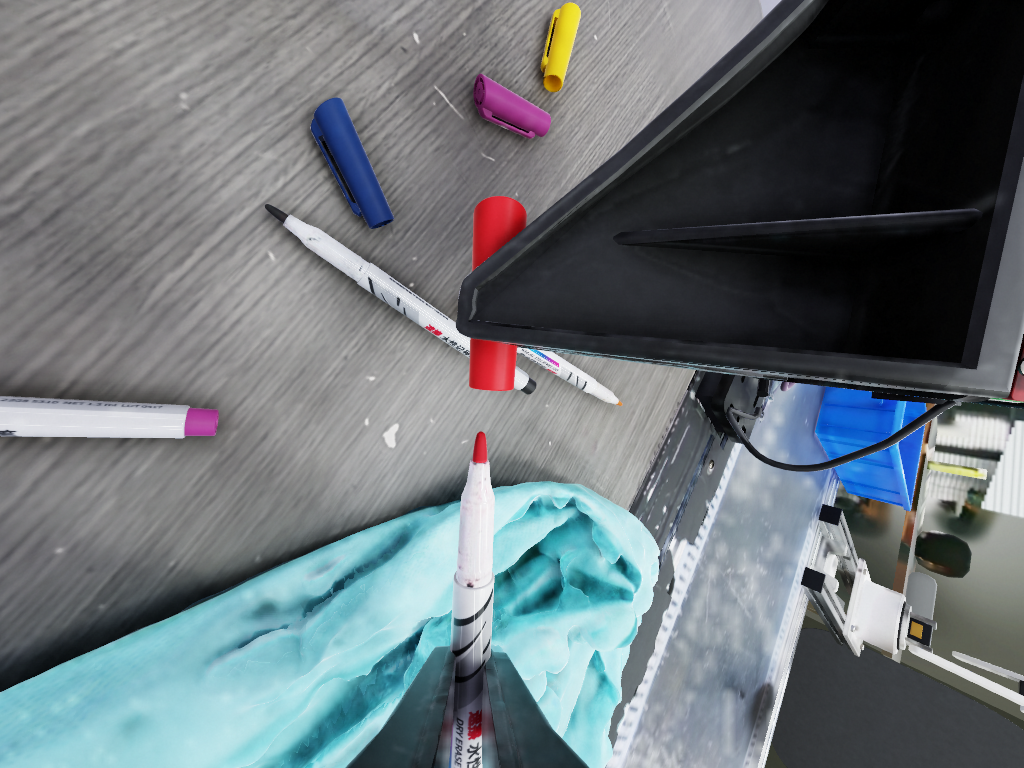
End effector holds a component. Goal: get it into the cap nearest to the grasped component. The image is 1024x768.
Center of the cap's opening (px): x=491, y=388
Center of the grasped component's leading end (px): x=481, y=431
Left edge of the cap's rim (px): x=472, y=387
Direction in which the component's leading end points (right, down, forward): [0.06, -0.99, -0.09]
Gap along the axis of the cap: 10.2 mm
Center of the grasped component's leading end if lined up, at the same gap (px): x=489, y=429
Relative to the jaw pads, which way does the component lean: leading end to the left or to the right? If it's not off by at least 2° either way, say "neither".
neither
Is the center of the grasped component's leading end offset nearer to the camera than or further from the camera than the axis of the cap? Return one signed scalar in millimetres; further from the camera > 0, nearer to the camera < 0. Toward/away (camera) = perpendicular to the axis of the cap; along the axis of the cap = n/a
-2.2
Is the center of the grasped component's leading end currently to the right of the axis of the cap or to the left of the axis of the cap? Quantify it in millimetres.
Left, 1.9 mm
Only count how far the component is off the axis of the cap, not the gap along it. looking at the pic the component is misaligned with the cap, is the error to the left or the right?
to the left
